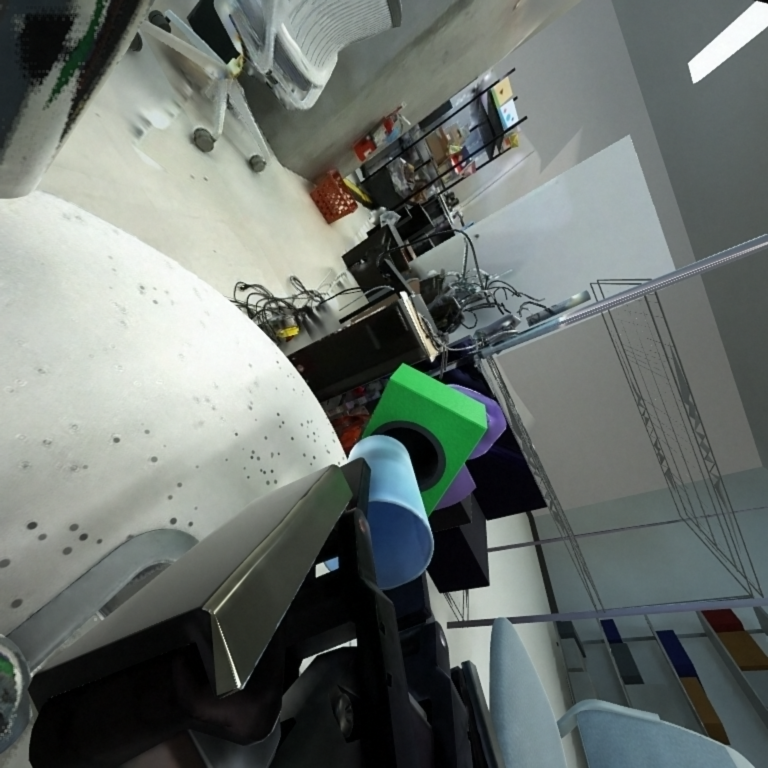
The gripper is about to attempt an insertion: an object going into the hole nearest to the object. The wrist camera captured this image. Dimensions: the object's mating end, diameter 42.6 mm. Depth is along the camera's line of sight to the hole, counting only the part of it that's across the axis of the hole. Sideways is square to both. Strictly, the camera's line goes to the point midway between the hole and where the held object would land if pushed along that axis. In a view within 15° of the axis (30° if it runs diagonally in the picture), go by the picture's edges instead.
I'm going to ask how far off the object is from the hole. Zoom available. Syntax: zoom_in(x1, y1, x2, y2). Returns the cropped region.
zoom_in(250, 350, 500, 600)
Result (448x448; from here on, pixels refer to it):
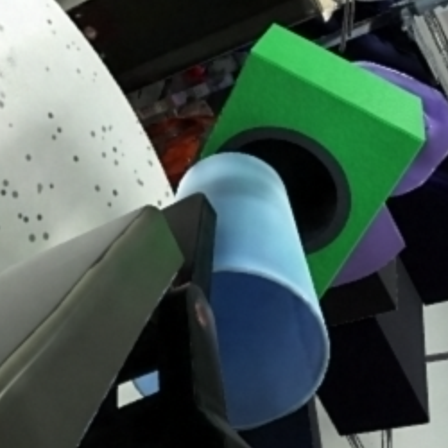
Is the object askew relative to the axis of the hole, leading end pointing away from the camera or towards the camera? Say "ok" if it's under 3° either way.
away
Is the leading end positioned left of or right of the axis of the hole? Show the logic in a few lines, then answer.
Leading end at (231, 200), hole at (276, 194)
Gap along the axis ≈ 15.0 mm
Pushed straight in, it lands at (242, 179)
Its miss has a component of 36.6 px left
Scale that way ≈ 2.73 px/mm
Offset = 36.6 / 2.73 = 13.4 mm
=> left
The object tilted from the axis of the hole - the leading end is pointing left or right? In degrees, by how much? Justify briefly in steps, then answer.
Leading end at (231, 200)
50 mm back along its center line: (227, 304)
If it were straight, that would be at (179, 300)
The difference has a component of 45.4 px right
At about 3.84 px/mm, that's 45.4 / 3.84 = 11.8 mm
Its tail end leans asin(11.8 / 50) = 14° that way, so its leading end points left
=> 14° left
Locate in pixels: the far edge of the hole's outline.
(255, 239)
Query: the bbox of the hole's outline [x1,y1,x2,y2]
[218, 138, 337, 246]
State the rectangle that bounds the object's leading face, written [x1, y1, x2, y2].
[176, 150, 286, 247]
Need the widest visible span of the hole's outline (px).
123
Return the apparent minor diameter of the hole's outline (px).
103
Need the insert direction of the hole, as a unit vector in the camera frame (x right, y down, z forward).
[0.26, -0.30, 0.92]
